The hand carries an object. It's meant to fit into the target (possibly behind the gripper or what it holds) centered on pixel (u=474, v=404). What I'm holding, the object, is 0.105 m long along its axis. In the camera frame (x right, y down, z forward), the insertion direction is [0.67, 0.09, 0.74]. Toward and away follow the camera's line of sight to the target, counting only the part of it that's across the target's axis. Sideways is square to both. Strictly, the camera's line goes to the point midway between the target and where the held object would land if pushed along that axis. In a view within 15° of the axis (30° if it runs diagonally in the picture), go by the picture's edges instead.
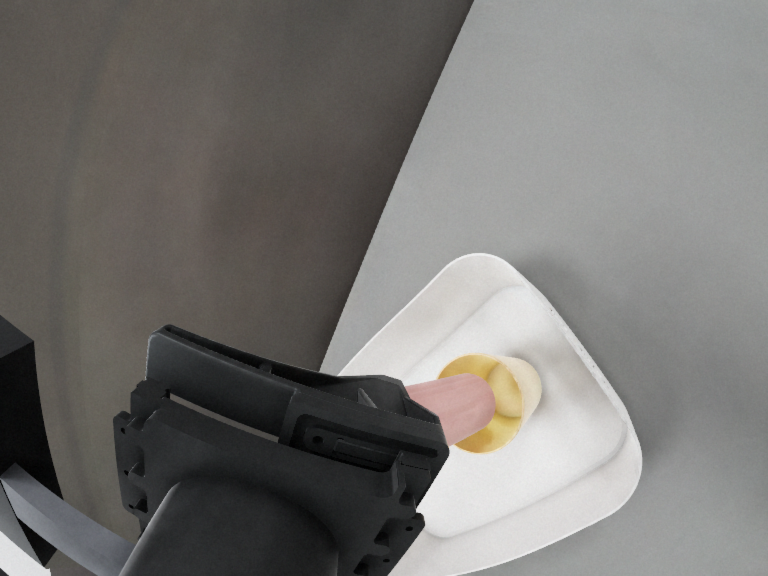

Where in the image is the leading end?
(468, 402)

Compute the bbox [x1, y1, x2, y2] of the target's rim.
[432, 355, 521, 452]

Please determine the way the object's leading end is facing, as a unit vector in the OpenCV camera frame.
[0.66, 0.09, 0.75]

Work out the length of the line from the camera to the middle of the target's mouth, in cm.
26.0 cm

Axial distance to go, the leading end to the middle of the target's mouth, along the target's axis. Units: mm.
0.5 mm

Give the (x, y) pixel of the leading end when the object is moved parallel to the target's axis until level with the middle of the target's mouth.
(468, 402)

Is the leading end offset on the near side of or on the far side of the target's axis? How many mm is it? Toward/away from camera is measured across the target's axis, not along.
far side, 3.9 mm

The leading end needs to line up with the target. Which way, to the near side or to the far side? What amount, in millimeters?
near side, 3.9 mm

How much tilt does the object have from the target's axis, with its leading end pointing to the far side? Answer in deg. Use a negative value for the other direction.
1

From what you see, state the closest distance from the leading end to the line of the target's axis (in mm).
5.0 mm
